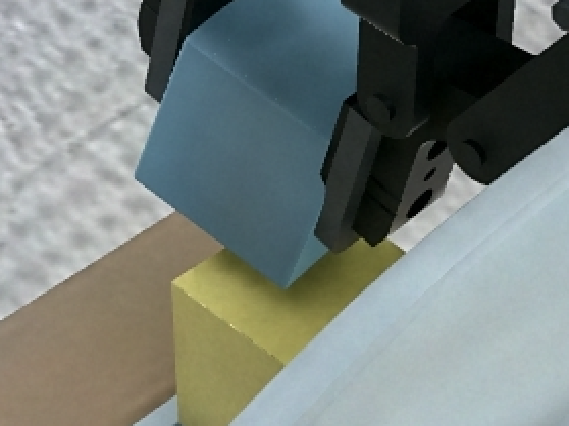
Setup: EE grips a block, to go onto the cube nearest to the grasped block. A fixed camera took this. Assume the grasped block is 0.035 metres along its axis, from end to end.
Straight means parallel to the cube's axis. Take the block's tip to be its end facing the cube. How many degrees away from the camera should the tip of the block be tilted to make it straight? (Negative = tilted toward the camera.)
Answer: -4°
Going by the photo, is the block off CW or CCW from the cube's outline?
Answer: It's off 12° CCW.
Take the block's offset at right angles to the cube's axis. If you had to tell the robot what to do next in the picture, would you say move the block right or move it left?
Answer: I'd say move it right.
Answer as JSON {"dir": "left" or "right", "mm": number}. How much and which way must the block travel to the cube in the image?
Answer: {"dir": "right", "mm": 9.2}
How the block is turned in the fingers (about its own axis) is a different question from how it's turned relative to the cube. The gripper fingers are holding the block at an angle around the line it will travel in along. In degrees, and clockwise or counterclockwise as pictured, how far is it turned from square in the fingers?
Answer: 7 degrees, counterclockwise
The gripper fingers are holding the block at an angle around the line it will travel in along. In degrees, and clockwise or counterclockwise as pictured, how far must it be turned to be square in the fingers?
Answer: 7 degrees, clockwise
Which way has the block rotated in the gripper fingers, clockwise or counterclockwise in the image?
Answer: Counterclockwise
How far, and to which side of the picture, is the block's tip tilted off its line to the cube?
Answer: 16° to the left
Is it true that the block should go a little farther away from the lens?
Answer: No
